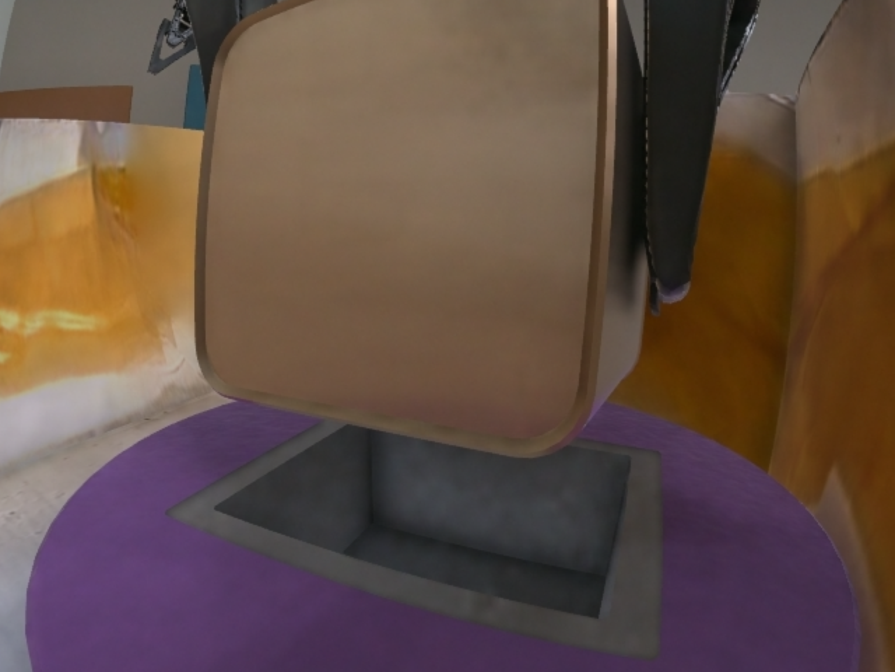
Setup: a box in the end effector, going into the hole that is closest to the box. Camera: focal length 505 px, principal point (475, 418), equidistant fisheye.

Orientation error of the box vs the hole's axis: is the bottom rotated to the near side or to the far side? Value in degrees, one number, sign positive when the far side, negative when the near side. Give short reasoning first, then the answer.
If it were straight, the box would be seen about 73° from end-on
It's seen about 78° from end-on
Its top leans 78 - 73 = 5° to the far side, so its bottom points to the near side
So: -5
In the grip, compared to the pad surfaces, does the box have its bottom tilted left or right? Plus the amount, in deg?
Left, 1°
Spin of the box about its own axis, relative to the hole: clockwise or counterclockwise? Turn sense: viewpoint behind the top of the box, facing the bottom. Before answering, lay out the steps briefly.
Across its bottom, its midline runs from (311, 372) to (600, 417)
Matched to the hole, that would run from (303, 374) to (602, 413)
So it's rolled about 5° clockwise
So: Clockwise
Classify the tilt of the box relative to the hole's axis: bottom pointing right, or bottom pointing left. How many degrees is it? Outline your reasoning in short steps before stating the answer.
Bottom at (436, 391)
30 mm back along its center line: (450, 155)
If it were straight, that would be at (448, 151)
The difference has a component of 1.7 px right
At about 8.27 px/mm, that's 1.7 / 8.27 = 0.2 mm
Its top leans asin(0.2 / 30) = 0° that way
So: 0°
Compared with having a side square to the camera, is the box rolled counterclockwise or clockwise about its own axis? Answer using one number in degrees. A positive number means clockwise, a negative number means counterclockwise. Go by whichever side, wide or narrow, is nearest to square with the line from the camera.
27
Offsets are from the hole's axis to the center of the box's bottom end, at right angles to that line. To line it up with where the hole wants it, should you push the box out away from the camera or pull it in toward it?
Pull in
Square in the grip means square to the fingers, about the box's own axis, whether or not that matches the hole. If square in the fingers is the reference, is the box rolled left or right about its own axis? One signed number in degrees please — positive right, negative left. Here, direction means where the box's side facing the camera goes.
-3
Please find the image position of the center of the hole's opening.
(448, 481)
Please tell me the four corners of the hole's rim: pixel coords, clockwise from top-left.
(208, 507), (369, 411), (631, 455), (612, 621)
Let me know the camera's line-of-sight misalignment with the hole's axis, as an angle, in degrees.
63°
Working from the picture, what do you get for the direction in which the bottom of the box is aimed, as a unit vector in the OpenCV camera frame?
[-0.06, 0.96, 0.26]
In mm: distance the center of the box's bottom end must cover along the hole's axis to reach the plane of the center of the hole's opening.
12.2 mm
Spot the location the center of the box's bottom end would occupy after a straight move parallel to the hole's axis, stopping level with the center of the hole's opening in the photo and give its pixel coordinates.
(433, 477)
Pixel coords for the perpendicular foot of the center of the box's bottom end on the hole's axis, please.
(451, 394)
